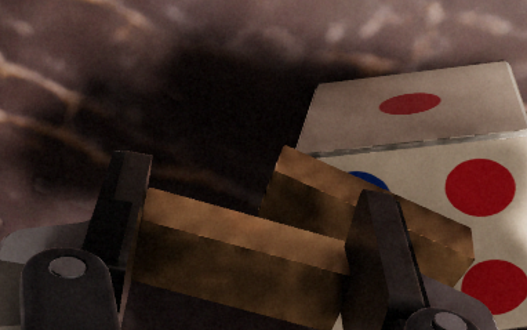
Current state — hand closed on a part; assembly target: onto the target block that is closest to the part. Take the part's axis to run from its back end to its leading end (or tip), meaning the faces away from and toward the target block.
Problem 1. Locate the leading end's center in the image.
(240, 241)
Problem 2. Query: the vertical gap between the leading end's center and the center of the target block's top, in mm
15.9 mm
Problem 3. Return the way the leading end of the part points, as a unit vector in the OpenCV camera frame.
[-0.06, -0.42, 0.91]
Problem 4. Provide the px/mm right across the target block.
4.7
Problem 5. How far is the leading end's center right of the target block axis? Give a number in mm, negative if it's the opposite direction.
-24.7
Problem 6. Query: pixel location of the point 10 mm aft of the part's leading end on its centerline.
(240, 265)
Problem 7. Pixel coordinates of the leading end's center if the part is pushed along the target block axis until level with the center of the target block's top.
(253, 206)
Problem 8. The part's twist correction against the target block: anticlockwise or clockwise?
The twist correction is clockwise.
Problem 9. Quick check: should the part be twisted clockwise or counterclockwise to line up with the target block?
clockwise
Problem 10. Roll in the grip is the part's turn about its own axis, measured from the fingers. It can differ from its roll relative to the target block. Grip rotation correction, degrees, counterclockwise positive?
+7°
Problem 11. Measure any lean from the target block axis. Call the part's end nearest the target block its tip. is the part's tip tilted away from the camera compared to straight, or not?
yes
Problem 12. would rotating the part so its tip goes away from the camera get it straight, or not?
no
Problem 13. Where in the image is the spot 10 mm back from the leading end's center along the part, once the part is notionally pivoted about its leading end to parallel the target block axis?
(230, 266)
